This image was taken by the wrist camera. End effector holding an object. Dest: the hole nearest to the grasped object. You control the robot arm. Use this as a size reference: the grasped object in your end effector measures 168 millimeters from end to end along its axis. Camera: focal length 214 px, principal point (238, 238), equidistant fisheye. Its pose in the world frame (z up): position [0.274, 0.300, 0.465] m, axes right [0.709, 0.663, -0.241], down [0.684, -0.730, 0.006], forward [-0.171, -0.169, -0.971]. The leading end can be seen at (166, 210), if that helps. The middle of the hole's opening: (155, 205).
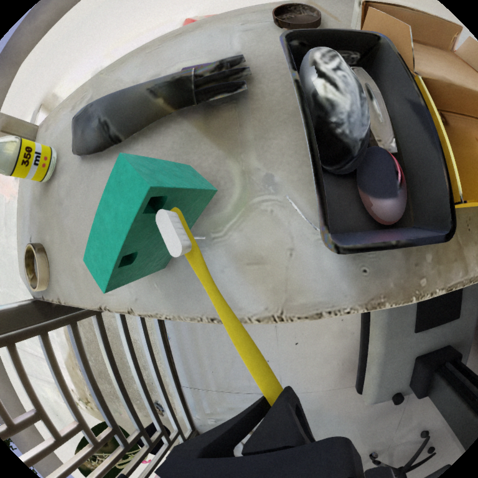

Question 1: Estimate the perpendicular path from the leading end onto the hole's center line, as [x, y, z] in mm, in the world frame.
[0.0, -2.4, 1.1]
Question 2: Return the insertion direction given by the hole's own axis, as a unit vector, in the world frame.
[-1.00, 0.00, 0.00]
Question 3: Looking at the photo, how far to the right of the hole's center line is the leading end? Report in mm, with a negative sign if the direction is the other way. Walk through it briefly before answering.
Leading end at (166, 210), hole at (155, 205)
Gap along the axis ≈ 7.6 mm
Pushed straight in, it lands at (159, 202)
Its miss has a component of 4.3 px to the right
Scale that way ≈ 1.63 px/mm
Offset = 4.3 / 1.63 = 2.6 mm
So: 2.6
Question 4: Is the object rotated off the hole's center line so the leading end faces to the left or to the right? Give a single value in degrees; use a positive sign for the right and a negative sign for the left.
16
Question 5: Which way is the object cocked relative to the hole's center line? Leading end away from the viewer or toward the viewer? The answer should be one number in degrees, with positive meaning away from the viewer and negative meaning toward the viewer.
-2
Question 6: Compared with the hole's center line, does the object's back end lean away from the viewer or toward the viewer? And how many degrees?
away, 2°
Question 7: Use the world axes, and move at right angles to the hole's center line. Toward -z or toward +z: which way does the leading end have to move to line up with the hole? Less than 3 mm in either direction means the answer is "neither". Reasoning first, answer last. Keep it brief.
Move to the right ≈ -2.6 mm, along [0.00, 0.94, -0.33]
Move away from the viewer ≈ -0.2 mm, along [0.00, -0.33, -0.94]
z: -2.6 × -0.33 + -0.2 × -0.94 = 1.0 mm
So: neither
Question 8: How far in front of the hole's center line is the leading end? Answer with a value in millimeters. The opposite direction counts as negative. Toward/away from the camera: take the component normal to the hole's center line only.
-0.2
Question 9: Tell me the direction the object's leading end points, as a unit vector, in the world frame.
[-0.96, 0.28, -0.06]
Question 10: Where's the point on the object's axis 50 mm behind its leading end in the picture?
(203, 285)
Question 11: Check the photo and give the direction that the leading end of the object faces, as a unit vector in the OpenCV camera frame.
[-0.48, -0.86, 0.17]
